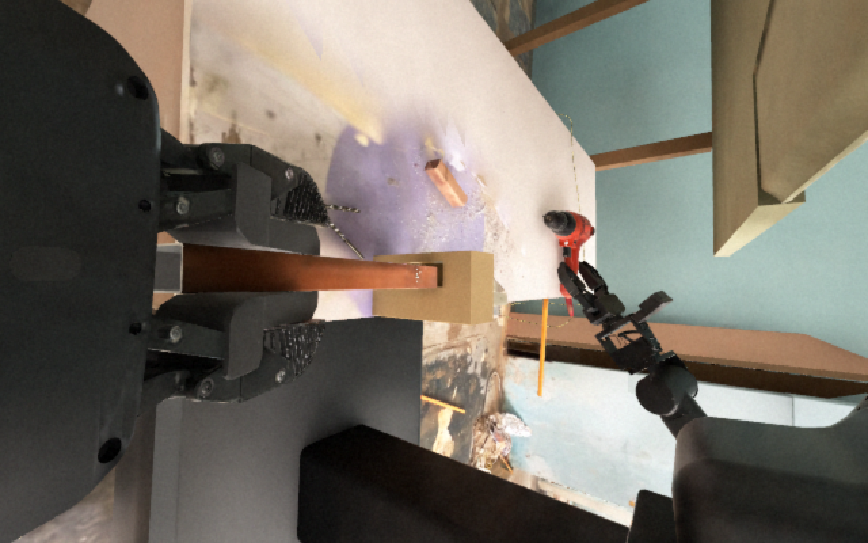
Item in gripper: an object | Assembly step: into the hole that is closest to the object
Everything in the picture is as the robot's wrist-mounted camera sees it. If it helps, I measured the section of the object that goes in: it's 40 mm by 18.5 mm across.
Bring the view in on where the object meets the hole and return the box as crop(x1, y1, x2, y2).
crop(190, 160, 460, 430)
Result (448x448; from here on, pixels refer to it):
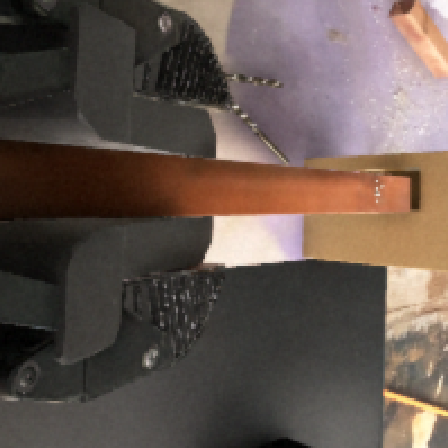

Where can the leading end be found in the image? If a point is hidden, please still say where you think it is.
(377, 194)

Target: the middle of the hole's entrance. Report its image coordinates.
(387, 189)

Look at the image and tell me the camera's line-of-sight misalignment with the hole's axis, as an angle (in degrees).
38.8 degrees

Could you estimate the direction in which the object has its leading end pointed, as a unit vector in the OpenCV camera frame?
[0.48, 0.03, 0.88]

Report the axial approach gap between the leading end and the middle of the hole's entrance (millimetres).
5.5 mm

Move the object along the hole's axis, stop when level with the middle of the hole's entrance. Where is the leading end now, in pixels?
(384, 194)

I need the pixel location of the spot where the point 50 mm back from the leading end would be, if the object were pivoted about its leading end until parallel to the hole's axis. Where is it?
(309, 192)

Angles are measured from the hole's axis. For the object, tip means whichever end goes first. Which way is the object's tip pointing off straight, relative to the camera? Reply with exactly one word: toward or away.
away

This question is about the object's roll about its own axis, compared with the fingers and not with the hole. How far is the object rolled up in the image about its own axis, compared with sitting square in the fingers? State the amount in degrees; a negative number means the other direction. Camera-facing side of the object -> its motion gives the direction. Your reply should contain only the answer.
2.1

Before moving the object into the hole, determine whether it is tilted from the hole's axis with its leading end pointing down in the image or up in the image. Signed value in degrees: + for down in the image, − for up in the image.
0.2

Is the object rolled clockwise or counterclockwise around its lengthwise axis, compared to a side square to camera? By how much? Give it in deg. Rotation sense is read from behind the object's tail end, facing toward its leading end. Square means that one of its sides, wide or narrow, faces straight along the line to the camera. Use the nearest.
counterclockwise, 2.0 degrees

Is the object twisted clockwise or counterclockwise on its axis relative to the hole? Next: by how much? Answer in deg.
counterclockwise, 0.6 degrees
